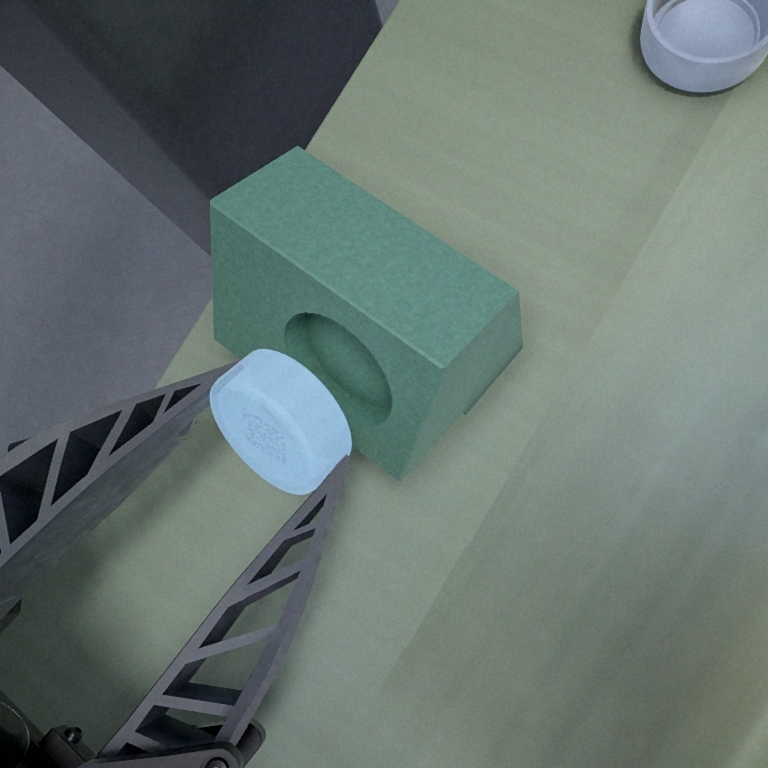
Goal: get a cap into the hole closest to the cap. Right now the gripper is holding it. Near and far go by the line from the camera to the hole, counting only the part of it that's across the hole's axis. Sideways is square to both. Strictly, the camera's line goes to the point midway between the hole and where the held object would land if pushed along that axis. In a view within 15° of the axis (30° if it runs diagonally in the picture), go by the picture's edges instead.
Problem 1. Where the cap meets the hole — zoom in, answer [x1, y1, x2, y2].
[170, 310, 450, 590]
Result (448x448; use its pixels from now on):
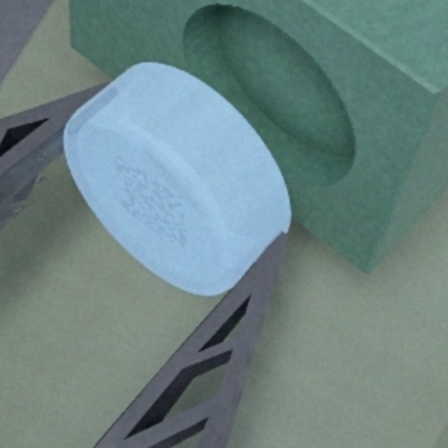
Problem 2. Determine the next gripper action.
It's lined up and straight, so guide it straight in.
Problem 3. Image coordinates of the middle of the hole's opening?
x=266, y=98
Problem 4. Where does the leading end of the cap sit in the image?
x=203, y=156
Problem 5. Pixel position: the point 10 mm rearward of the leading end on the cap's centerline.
x=155, y=199
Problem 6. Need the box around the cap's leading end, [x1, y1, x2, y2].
[120, 61, 292, 245]
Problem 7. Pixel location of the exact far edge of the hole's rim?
x=226, y=134
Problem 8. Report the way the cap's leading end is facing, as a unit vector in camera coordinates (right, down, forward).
[0.61, -0.57, 0.55]
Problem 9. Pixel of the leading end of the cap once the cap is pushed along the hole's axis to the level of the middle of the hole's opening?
x=266, y=99
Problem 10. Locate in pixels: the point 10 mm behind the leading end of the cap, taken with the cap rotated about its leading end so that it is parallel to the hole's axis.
x=155, y=199
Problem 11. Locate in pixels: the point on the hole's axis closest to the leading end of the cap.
x=203, y=155
